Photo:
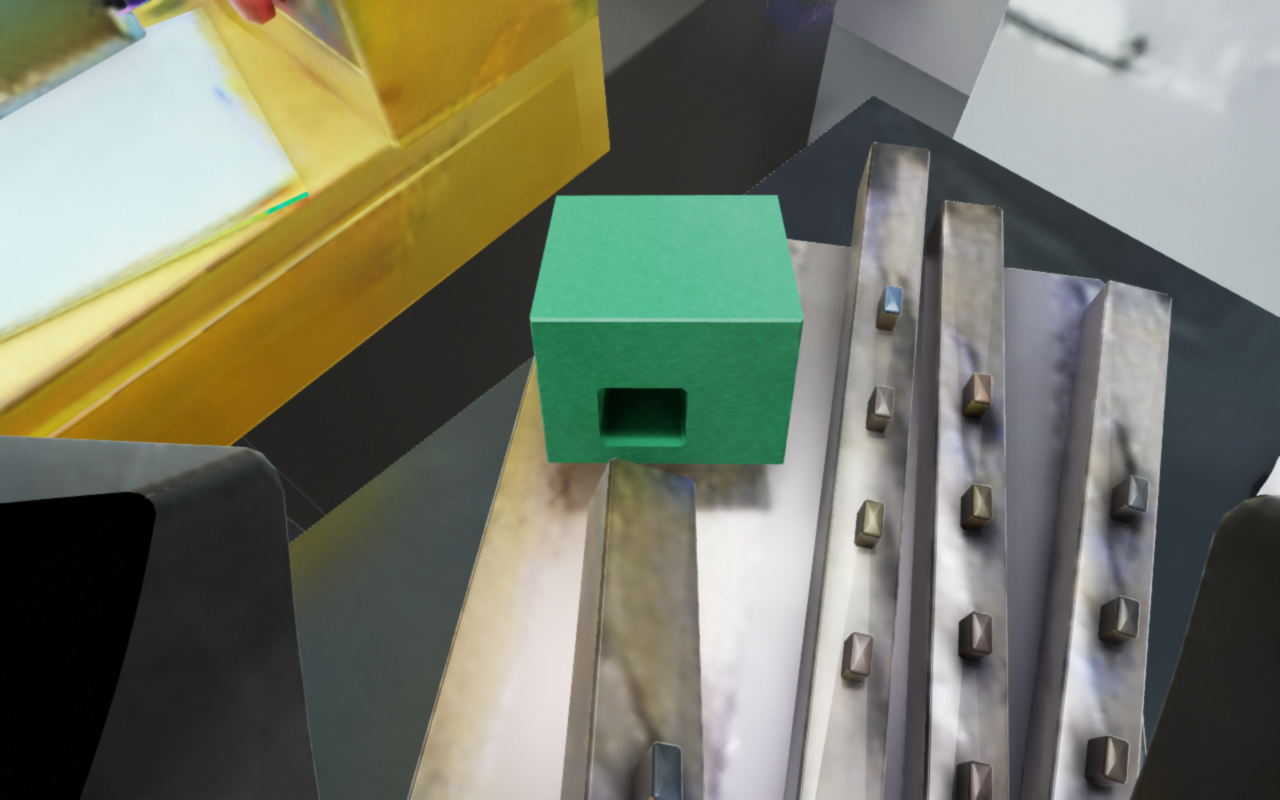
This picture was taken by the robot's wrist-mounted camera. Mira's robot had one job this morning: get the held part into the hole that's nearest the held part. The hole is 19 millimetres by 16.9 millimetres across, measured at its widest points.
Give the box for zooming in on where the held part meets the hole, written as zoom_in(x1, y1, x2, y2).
zoom_in(400, 320, 880, 800)
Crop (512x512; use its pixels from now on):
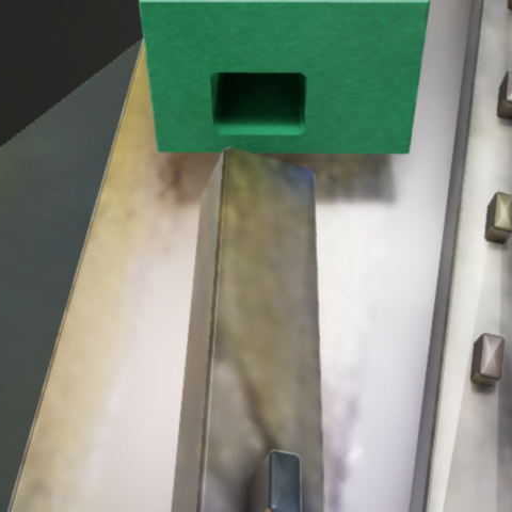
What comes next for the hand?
Roll the held part 20° counterclockwise, as seen from its tail end. Move the held part 4 mm to the near side. Then slide it straight in.
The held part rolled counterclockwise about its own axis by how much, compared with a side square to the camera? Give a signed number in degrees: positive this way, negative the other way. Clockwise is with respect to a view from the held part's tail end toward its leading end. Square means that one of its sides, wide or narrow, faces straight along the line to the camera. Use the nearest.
-18
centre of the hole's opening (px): [258, 104]
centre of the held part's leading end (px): [257, 181]
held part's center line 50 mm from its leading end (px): [248, 432]
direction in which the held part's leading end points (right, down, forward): [0.03, -0.67, 0.75]
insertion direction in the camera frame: [0.03, -0.65, 0.76]
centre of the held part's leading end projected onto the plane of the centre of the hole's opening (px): [259, 120]
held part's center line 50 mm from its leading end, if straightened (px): [248, 429]
